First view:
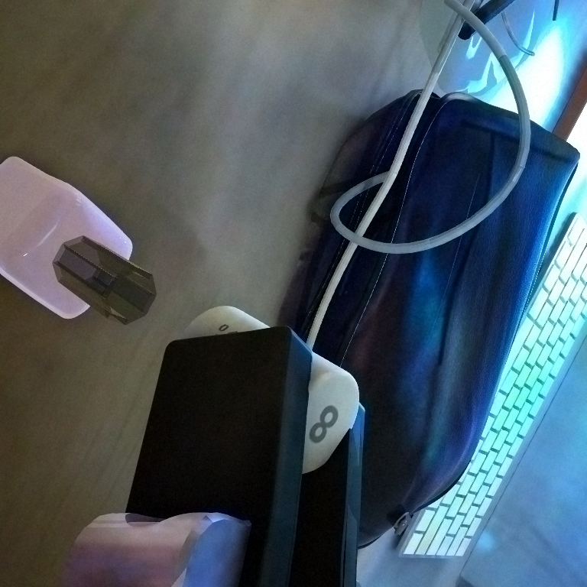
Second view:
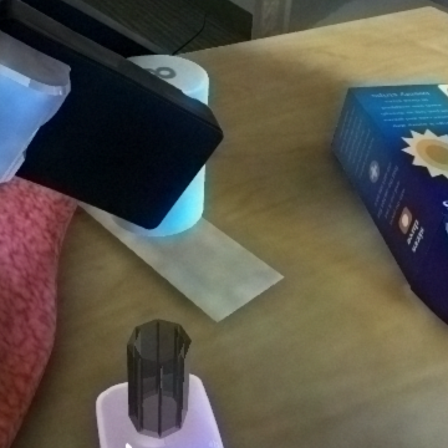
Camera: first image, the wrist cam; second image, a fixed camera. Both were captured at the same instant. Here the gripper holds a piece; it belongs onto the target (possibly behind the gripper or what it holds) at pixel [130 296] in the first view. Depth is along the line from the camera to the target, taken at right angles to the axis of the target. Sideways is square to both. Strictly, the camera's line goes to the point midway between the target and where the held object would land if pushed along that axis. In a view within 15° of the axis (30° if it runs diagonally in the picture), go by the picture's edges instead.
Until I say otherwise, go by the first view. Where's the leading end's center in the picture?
[213, 351]

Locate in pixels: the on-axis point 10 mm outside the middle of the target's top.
[154, 313]

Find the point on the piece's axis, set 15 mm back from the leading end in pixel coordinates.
[268, 388]

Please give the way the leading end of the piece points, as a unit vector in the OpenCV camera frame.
[-0.69, -0.33, 0.65]

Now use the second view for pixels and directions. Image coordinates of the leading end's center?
[155, 207]

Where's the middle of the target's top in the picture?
[159, 342]

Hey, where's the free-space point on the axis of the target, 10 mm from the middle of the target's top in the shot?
[159, 308]

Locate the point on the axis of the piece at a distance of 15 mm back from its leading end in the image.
[156, 138]

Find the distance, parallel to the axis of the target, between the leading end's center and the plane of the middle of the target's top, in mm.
33.3 mm

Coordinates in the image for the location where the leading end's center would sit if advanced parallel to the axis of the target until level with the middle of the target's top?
[156, 330]

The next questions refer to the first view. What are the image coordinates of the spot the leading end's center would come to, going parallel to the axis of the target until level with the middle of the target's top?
[120, 288]

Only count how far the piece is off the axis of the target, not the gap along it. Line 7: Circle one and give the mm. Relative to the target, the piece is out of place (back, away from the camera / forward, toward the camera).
Forward, toward the camera, 3.3 mm

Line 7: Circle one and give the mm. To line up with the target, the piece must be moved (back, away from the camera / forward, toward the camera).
Back, away from the camera, 3.3 mm

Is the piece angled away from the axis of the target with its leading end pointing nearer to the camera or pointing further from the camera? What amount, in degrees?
Further, 1 deg

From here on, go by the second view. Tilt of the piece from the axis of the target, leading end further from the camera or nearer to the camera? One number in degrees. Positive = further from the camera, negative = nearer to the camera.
-1

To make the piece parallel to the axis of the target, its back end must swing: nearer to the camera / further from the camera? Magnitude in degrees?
Nearer, 1 deg
